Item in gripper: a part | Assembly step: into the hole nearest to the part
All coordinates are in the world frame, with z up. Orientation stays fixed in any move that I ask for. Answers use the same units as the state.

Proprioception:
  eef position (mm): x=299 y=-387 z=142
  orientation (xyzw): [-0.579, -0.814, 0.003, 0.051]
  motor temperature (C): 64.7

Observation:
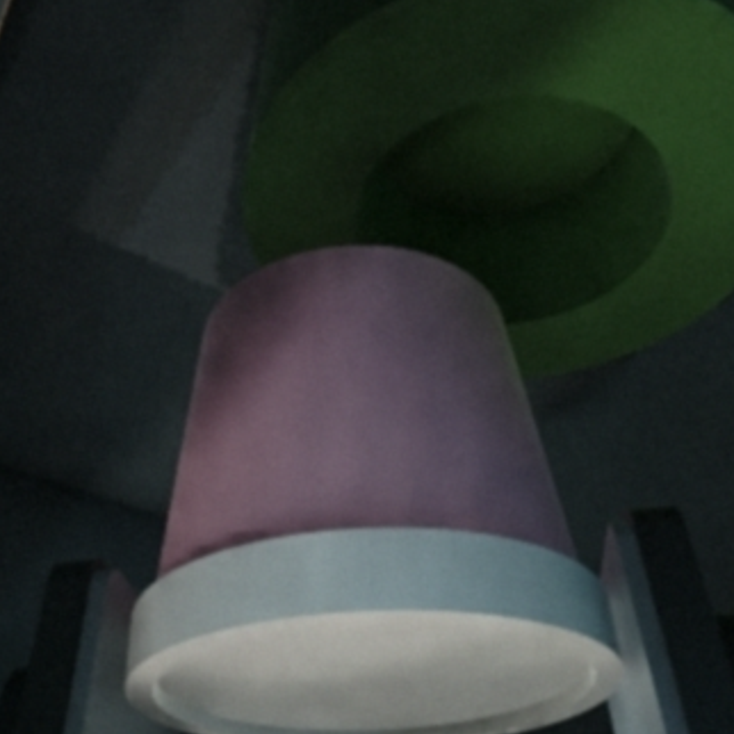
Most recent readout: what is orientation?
[-0.579, -0.814, 0.003, 0.051]
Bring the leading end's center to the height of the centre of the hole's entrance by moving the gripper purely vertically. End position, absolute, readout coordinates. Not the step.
x=299 y=-387 z=115
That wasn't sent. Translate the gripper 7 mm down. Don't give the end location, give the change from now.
x=0 y=0 z=-7
